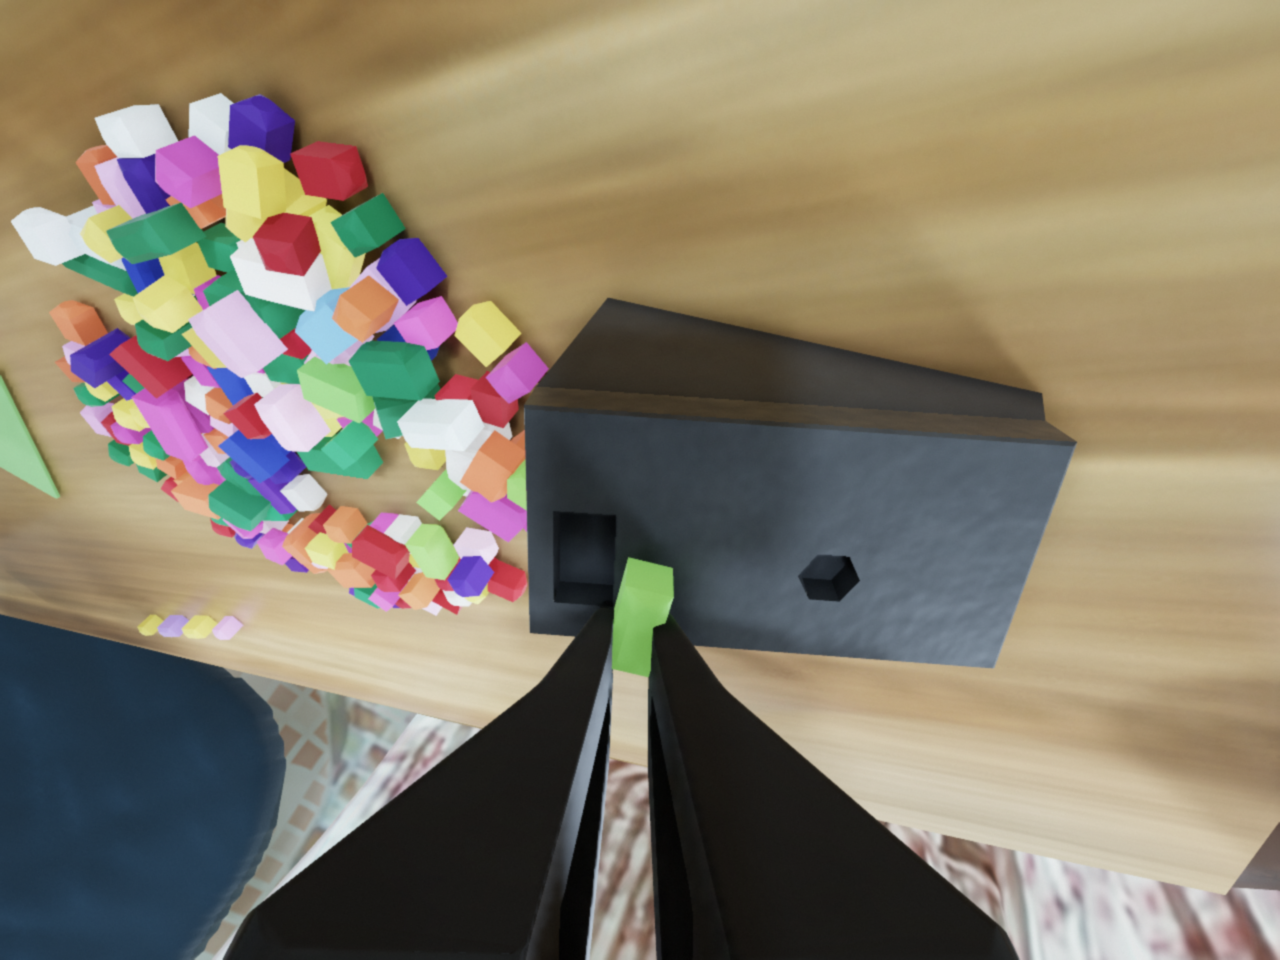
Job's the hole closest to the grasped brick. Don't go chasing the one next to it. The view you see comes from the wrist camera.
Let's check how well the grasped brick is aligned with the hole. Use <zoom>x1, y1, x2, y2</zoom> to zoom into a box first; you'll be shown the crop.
<zoom>500, 440, 770, 710</zoom>
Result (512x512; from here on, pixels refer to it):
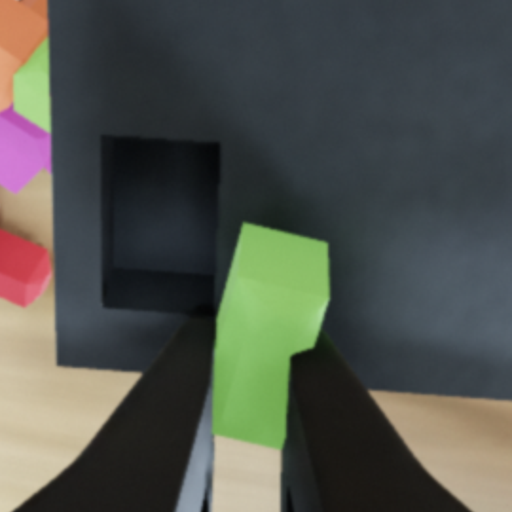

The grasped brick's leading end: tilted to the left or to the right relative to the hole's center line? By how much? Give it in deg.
0°

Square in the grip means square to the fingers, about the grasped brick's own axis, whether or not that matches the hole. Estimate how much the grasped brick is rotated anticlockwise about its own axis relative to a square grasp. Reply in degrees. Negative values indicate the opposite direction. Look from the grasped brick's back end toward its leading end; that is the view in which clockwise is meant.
-12

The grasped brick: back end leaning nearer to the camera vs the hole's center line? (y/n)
yes

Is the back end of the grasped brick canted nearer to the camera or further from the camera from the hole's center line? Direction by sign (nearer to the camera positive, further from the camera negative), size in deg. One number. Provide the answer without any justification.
+4

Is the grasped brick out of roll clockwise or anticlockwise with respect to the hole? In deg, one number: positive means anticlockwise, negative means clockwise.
-11

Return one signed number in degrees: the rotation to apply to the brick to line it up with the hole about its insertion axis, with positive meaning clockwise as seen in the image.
-11

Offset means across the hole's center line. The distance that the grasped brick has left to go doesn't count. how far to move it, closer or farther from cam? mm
closer, 4.9 mm

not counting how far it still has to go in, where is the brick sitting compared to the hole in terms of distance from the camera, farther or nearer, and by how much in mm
farther, 4.9 mm

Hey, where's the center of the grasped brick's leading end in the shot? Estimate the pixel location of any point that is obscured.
x=264, y=306

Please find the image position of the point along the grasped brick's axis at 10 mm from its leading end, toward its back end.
x=259, y=368

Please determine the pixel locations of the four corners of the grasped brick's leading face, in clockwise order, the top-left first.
x=243, y=222, x=327, y=242, x=283, y=386, x=203, y=367

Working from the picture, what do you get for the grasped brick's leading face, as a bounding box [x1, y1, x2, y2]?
[203, 222, 327, 386]

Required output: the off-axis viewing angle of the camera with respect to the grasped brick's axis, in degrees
32

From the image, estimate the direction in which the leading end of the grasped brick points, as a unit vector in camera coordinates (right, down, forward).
[0.04, -0.36, 0.93]

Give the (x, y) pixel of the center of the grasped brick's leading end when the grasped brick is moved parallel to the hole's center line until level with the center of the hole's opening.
x=265, y=288
